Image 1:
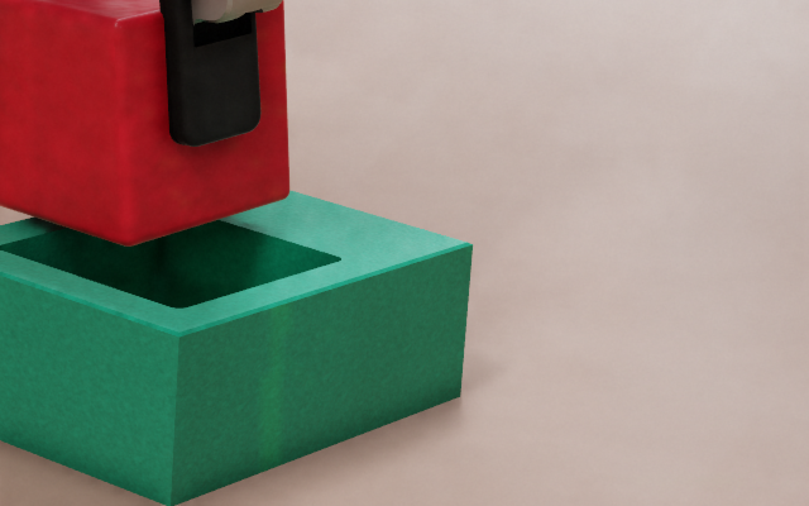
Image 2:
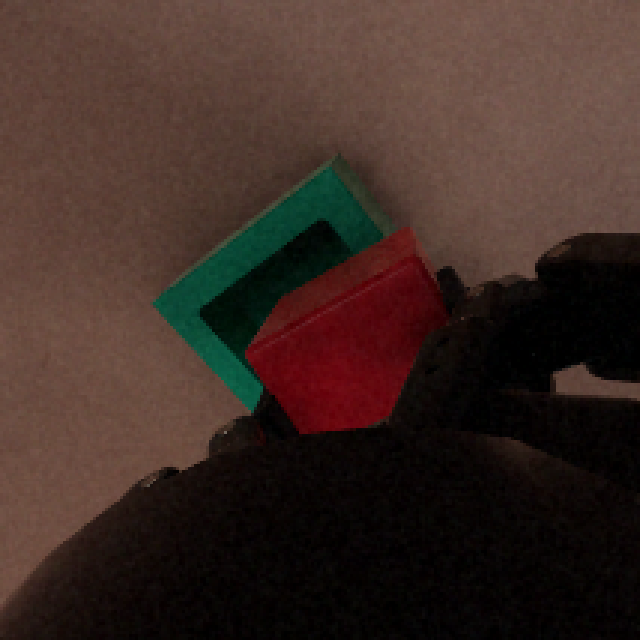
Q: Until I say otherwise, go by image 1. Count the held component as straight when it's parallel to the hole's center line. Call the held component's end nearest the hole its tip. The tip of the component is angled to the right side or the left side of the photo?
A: It is angled to the right side.
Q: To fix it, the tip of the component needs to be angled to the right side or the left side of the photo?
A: It needs to be angled to the left side.
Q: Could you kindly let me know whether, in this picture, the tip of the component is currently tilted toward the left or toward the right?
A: The tip is tilted toward the right.
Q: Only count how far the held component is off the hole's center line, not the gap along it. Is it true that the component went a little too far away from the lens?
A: Yes
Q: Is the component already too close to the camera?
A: No
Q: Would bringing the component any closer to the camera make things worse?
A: No
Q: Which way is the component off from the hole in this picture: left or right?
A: left
